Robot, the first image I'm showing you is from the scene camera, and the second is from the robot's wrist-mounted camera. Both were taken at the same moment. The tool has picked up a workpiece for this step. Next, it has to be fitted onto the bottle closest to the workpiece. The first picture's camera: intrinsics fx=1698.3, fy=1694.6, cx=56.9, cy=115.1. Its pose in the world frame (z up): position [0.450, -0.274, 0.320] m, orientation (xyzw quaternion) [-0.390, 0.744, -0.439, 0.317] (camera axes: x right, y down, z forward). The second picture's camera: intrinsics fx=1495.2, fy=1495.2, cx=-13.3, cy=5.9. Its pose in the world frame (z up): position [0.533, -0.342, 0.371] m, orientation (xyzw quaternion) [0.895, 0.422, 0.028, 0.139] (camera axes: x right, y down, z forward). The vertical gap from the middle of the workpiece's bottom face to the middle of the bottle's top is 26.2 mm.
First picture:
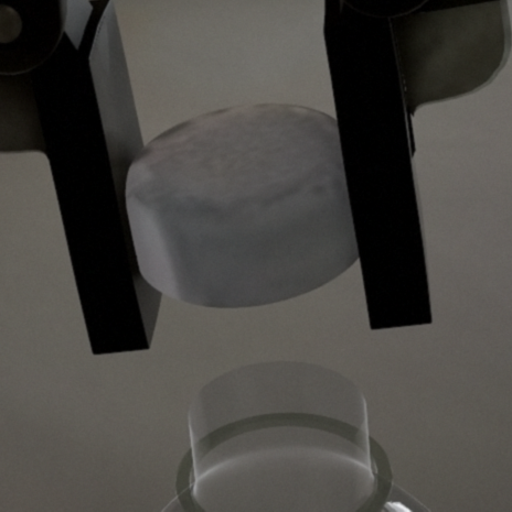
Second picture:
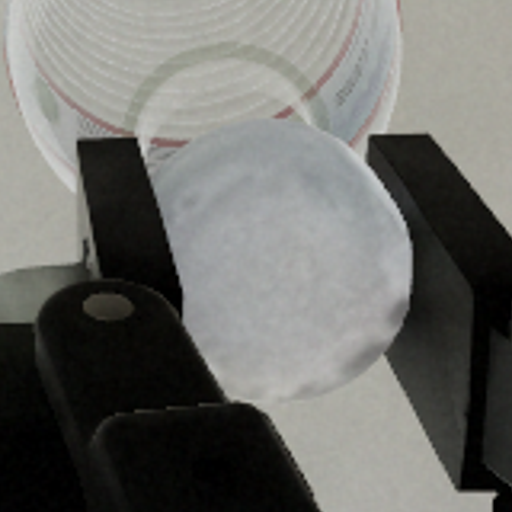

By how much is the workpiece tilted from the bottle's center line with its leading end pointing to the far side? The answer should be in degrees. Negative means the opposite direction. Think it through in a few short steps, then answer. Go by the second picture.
Leading end at (260, 242)
10 mm back along its center line: (279, 279)
If it were straight, that would be at (270, 284)
The difference has a component of 3.2 px to the near side
At about 8.97 px/mm, that's 3.2 / 8.97 = 0.4 mm
Its rear end leans asin(0.4 / 10) = 2° that way, so its leading end points to the far side
Final answer: +2
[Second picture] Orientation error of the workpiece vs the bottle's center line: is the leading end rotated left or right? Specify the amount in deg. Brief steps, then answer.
Leading end at (260, 242)
10 mm back along its center line: (279, 279)
If it were straight, that would be at (270, 284)
The difference has a component of 9.8 px right
At about 9.93 px/mm, that's 9.8 / 9.93 = 1.0 mm
Its rear end leans asin(1.0 / 10) = 6° that way, so its leading end points left
Final answer: left, 6°
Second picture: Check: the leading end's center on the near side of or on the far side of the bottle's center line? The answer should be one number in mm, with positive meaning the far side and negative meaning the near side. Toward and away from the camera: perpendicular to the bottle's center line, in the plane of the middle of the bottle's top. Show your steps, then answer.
The second picture: leading end at (260, 242), bottle at (232, 173)
The first picture: leading end at (254, 240), bottle at (276, 410)
Let g be the gap along the axis, d the offset away from the second picture's camera, and s the offset to the right in the second picture
s ≈ 1.1 mm
In the second picture it looks 7.9 mm out along the axis: 0.39 g + 0.92 d - 0.01 s = 7.9
In the first picture it looks 20.0 mm out along the axis: 0.82 g + 0.57 d - 0.09 s = 20.0
Solving: g = 26.3 mm, d = -2.5 mm
Final answer: -2.5
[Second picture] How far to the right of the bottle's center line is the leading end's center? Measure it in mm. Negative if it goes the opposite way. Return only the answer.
+1.1
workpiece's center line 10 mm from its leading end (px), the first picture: (239, 168)
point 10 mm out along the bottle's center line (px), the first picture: (270, 343)
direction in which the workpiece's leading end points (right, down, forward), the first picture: [0.22, 0.87, 0.45]
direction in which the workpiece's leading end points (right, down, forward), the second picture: [-0.02, -0.21, 0.98]
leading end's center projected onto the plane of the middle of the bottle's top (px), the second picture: (237, 154)
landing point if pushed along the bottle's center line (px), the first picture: (271, 422)
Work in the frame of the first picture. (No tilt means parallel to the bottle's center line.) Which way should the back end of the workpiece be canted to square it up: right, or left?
It should be canted right.
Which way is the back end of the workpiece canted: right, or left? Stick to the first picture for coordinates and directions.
It's canted left.
